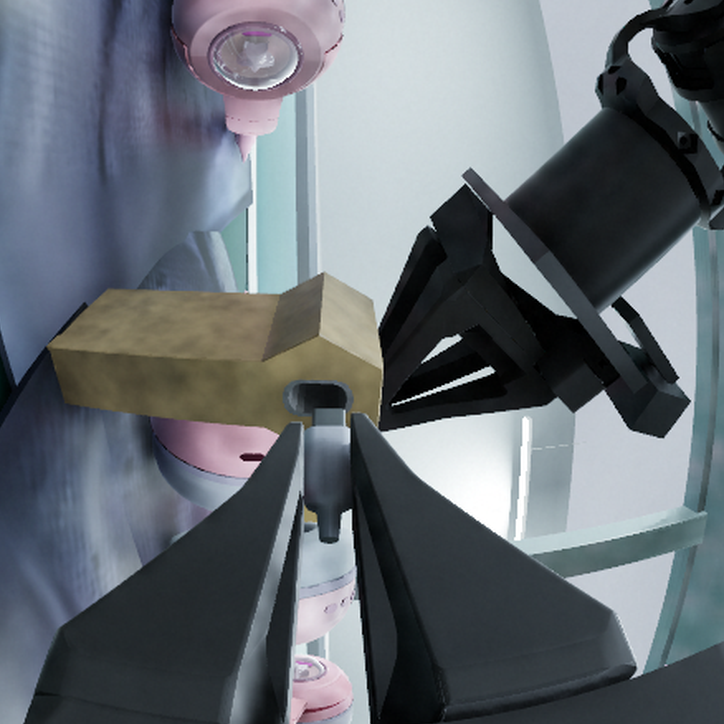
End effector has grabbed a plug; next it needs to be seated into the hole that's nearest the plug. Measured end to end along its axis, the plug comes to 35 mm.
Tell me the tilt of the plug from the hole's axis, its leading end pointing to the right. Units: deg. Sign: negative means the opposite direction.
-2
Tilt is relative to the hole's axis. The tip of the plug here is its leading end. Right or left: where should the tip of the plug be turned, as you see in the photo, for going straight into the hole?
right
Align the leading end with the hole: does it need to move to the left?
Yes
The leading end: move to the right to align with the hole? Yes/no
No
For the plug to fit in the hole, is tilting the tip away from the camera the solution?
Yes
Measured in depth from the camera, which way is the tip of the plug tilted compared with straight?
Toward the camera
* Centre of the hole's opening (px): [317, 399]
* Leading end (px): [328, 411]
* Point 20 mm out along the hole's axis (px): [314, 447]
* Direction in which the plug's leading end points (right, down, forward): [0.01, -0.57, 0.82]
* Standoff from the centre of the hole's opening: 6 mm
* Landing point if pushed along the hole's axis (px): [329, 399]
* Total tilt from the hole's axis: 18°
